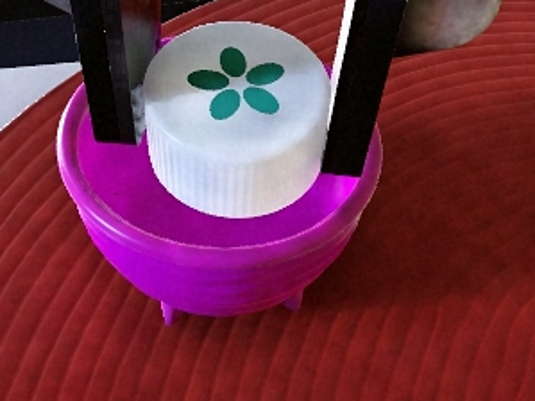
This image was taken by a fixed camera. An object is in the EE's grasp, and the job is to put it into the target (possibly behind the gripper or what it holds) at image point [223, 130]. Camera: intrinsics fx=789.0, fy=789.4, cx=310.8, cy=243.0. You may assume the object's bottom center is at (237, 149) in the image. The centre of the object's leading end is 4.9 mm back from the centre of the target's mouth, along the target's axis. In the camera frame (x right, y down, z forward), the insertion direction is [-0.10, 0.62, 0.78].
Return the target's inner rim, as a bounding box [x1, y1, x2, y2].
[73, 39, 366, 245]
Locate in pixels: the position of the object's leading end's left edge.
(149, 146)
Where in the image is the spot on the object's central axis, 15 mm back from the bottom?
(238, 88)
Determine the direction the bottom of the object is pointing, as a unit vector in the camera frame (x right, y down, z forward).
[-0.09, 0.53, 0.84]
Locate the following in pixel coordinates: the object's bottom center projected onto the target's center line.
(223, 110)
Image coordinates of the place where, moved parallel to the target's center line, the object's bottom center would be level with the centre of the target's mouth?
(236, 168)
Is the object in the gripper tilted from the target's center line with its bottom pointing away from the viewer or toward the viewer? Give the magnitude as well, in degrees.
Away, 6.2°
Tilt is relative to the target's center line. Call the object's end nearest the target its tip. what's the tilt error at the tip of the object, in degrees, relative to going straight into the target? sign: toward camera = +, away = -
-6.2°
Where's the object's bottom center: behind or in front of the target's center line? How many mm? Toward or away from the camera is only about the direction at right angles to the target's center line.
In front, 9.5 mm
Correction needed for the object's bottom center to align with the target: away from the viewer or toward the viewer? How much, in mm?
Away, 9.5 mm
